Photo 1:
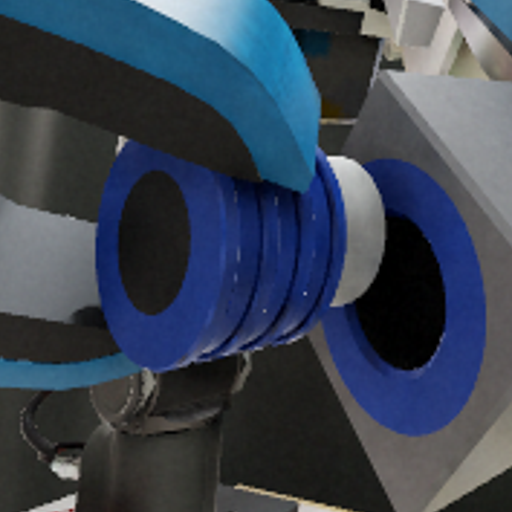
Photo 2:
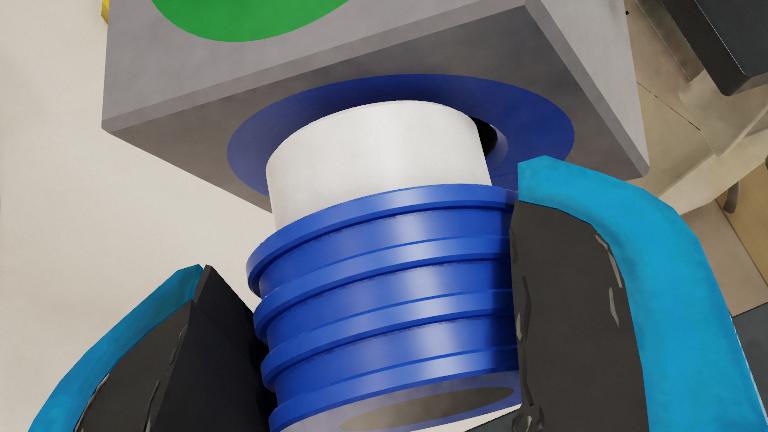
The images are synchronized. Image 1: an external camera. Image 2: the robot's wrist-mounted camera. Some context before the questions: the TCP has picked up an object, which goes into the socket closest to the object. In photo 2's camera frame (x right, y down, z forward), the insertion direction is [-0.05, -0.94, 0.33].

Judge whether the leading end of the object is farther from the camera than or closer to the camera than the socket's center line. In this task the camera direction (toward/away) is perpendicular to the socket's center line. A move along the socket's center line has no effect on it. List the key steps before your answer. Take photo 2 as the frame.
Photo 2: leading end at [371, 151], socket at [400, 156]
Photo 1: leading end at [336, 229], socket at [389, 293]
Let g be the gap along the axis, d the offset away from photo 2's camera, and s the offset to the right in photo 2
s ≈ -4.5 mm
In photo 2 it looks -1.1 mm out along the axis: 0.92 g + 0.39 d + 0.01 s = -1.1
In photo 1 it looks -15.9 mm across the axis (down is positive): 0.99 d - 0.12 s = -15.9
Solving: g = 5.9 mm, d = -16.6 mm
Final answer: closer

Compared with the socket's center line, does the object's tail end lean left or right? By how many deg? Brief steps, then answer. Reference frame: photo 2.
Leading end at [371, 151]
30 mm back along its center line: [412, 345]
If it were straight, that would be at [381, 349]
The difference has a component of 32.0 px right
At about 7.24 px/mm, that's 32.0 / 7.24 = 4.4 mm
Its tail end leans asin(4.4 / 30) = 8° that way, so its leading end points left
Final answer: 8° right
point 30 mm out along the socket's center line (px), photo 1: [252, 325]
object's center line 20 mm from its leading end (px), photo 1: [254, 235]
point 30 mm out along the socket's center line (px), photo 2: [410, 331]
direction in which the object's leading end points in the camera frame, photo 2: [-0.20, -0.92, 0.35]
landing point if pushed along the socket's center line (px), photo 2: [369, 115]
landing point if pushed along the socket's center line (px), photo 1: [359, 226]
